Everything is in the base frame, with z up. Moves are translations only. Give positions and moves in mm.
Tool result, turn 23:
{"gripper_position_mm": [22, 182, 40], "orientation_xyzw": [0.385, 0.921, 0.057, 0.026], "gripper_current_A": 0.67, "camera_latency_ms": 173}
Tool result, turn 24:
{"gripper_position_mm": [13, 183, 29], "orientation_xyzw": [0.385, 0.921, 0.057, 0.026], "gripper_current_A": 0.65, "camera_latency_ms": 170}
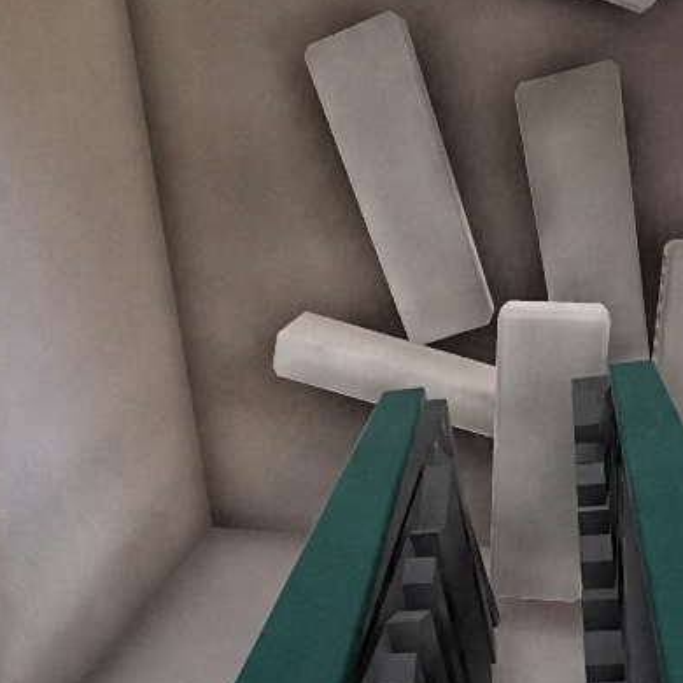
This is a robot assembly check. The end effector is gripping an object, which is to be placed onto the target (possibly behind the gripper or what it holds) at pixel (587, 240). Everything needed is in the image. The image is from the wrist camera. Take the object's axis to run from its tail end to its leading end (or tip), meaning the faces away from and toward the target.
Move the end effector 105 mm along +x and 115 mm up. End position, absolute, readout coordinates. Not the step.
[118, 183, 144]
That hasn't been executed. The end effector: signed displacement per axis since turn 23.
[-9, 1, -11]
